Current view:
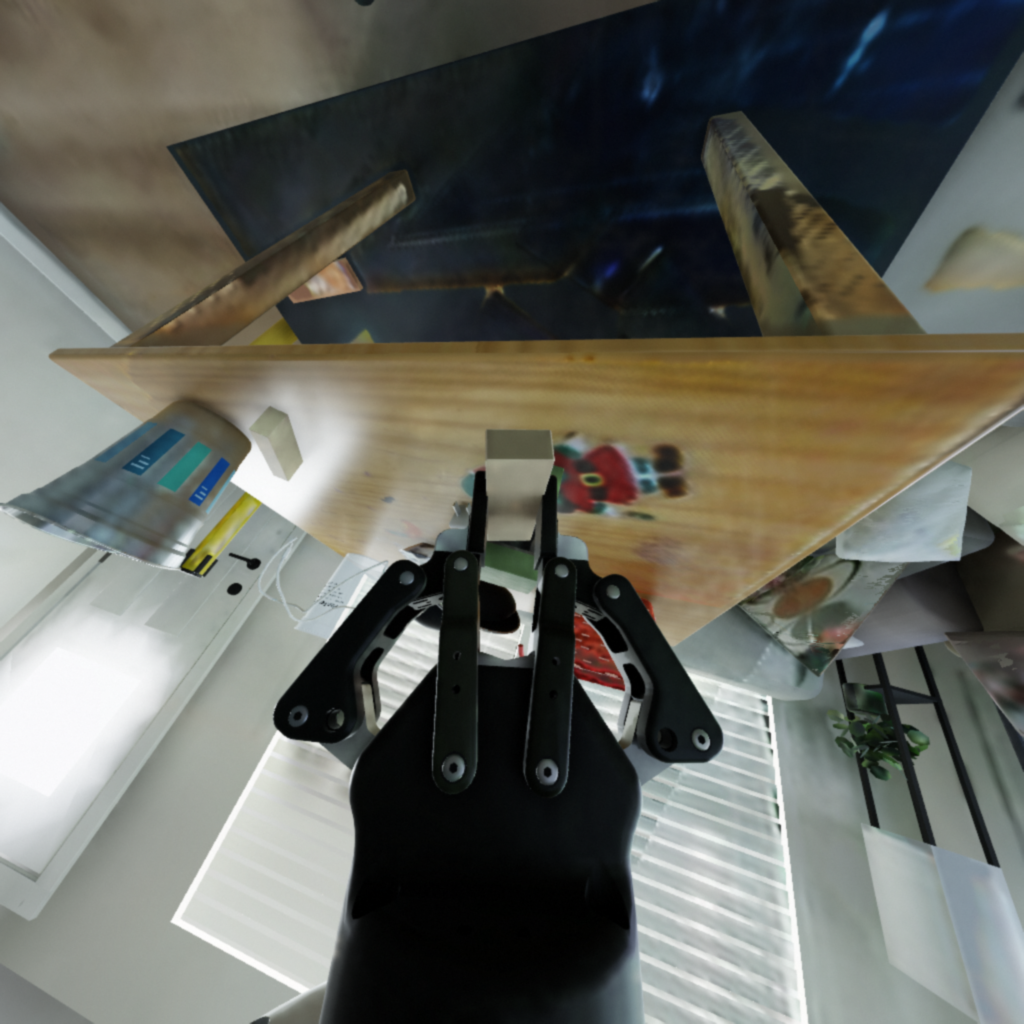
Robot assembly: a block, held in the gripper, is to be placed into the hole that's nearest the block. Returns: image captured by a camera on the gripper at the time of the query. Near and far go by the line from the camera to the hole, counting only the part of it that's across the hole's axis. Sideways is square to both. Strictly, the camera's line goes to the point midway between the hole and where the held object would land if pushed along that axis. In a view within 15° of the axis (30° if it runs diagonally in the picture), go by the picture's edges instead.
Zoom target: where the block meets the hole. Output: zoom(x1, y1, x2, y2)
zoom(440, 430, 590, 580)
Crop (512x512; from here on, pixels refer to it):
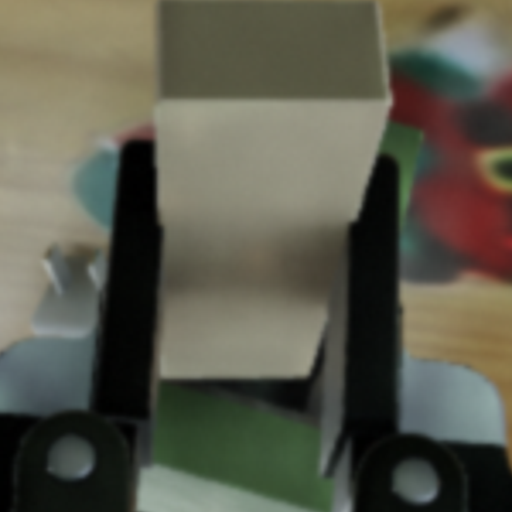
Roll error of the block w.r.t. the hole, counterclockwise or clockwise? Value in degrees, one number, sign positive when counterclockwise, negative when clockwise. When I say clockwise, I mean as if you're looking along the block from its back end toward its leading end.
16.6
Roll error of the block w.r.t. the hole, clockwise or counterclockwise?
Counterclockwise
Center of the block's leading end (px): (234, 339)
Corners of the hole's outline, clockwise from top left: (201, 296), (340, 338), (322, 419), (177, 375)
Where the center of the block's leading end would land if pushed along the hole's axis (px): (225, 361)
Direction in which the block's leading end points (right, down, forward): [-0.06, 0.45, 0.89]
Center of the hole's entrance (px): (260, 356)
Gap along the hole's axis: 0.9 cm
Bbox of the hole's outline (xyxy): [177, 296, 340, 419]
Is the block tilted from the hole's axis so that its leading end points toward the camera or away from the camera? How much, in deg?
Away, 2.4°
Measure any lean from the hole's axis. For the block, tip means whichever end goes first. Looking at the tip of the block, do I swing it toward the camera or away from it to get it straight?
Toward
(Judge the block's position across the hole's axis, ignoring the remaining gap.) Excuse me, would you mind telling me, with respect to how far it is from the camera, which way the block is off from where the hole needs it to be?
Too near the camera
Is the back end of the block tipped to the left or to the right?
left
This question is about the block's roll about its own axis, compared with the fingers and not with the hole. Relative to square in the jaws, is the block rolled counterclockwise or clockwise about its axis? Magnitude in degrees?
Counterclockwise, 5.4°
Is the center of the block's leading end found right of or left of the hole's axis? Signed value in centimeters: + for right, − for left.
-0.5
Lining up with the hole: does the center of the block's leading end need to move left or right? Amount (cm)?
Right, 0.5 cm
